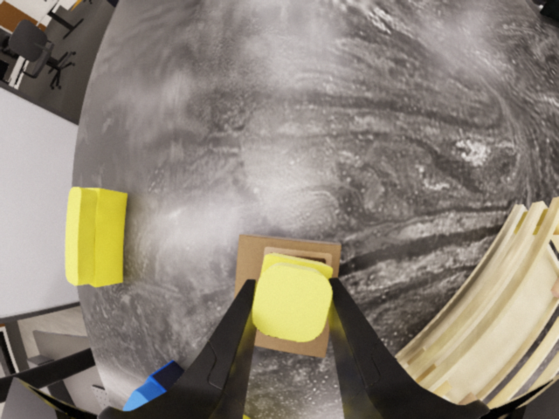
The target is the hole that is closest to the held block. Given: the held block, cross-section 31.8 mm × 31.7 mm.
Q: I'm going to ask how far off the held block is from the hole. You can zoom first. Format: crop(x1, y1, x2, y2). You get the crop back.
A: crop(220, 210, 370, 360)
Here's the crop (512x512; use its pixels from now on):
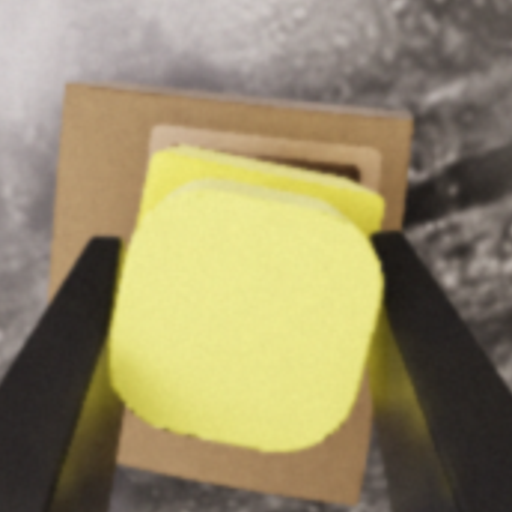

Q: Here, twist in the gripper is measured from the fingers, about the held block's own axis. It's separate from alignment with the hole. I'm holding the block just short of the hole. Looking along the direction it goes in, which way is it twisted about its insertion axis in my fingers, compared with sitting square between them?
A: Clockwise

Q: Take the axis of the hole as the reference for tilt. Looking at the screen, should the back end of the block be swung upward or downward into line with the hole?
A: downward

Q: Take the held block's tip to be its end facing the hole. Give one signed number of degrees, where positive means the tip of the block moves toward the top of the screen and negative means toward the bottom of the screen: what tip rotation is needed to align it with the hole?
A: 4

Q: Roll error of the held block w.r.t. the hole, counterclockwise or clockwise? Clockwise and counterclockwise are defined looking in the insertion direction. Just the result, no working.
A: Clockwise

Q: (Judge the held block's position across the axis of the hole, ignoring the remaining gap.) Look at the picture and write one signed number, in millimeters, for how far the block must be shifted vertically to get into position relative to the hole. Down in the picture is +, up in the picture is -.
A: +1.9 mm

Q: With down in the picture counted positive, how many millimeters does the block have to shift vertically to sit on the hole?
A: 1.9 mm

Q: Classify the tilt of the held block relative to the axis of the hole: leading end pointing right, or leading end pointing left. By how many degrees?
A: Left, 10°

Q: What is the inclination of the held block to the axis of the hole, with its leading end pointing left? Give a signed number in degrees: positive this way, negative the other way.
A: 10
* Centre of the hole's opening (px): [252, 251]
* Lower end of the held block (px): [245, 249]
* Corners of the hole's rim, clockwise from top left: [167, 143], [362, 165], [338, 356], [150, 327]
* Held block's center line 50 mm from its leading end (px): [245, 309]
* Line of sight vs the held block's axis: 8°
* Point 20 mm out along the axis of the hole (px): [231, 278]
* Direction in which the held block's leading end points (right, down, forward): [0.05, 0.16, 0.99]
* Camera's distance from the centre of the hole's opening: 15.5 cm
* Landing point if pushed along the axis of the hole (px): [252, 241]
